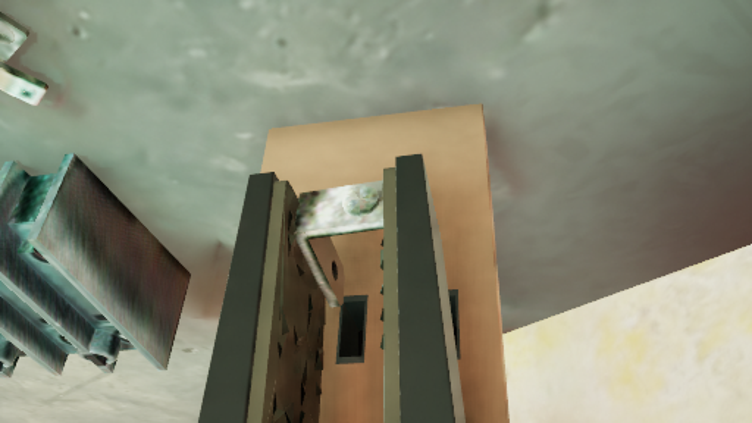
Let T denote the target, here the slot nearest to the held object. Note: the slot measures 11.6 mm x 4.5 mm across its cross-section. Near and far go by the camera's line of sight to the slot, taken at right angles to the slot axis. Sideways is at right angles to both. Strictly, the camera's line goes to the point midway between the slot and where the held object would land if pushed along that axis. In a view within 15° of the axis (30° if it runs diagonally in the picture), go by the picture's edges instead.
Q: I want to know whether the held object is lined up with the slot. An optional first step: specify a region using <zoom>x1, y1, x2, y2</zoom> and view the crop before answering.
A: <zoom>250, 170, 490, 410</zoom>
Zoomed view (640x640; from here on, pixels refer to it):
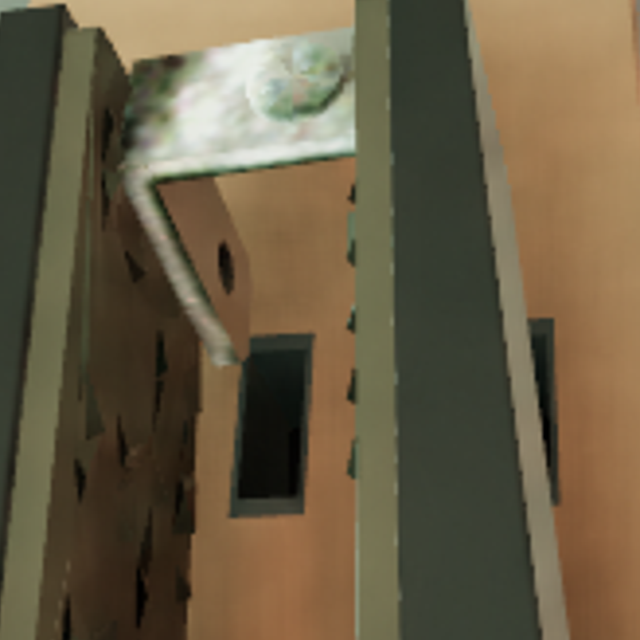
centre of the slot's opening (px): (272, 422)
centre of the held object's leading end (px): (237, 322)
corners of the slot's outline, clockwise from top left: (248, 352), (306, 348), (298, 497), (236, 499)
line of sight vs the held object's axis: 39 degrees
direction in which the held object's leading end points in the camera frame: [0.23, 0.67, 0.71]
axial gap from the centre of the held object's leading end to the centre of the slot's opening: 9.9 mm
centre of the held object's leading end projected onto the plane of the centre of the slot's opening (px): (271, 384)
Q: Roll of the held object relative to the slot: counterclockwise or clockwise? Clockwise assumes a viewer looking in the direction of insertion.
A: counterclockwise
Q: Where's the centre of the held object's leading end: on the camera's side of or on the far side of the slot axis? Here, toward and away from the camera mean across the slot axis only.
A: far side
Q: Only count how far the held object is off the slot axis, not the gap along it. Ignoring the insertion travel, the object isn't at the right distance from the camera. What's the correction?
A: Bring it closer to the camera.
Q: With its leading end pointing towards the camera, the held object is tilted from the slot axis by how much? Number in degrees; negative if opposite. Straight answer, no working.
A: 7
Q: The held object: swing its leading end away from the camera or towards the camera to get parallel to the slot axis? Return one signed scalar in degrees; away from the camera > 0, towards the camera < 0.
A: 7
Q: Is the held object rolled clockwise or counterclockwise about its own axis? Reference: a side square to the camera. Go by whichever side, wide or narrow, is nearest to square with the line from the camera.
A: clockwise
